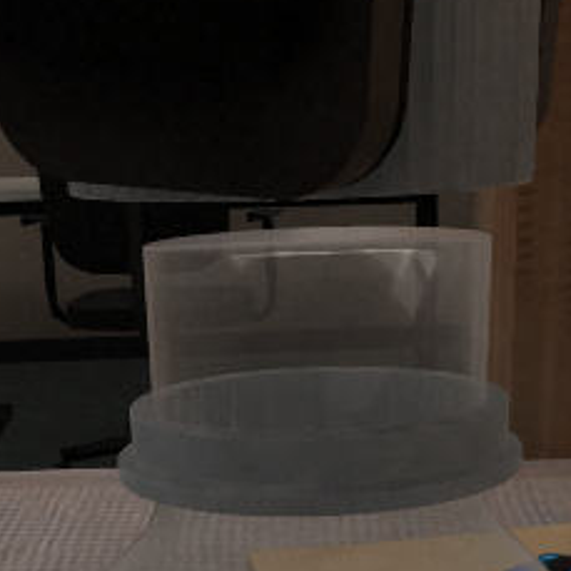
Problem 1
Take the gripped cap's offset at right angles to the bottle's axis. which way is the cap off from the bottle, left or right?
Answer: left
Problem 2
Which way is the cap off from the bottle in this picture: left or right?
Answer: left
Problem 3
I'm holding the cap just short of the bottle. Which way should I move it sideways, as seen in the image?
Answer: Right.
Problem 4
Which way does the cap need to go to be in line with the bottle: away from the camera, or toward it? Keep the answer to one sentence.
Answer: It needs to go away from the camera.
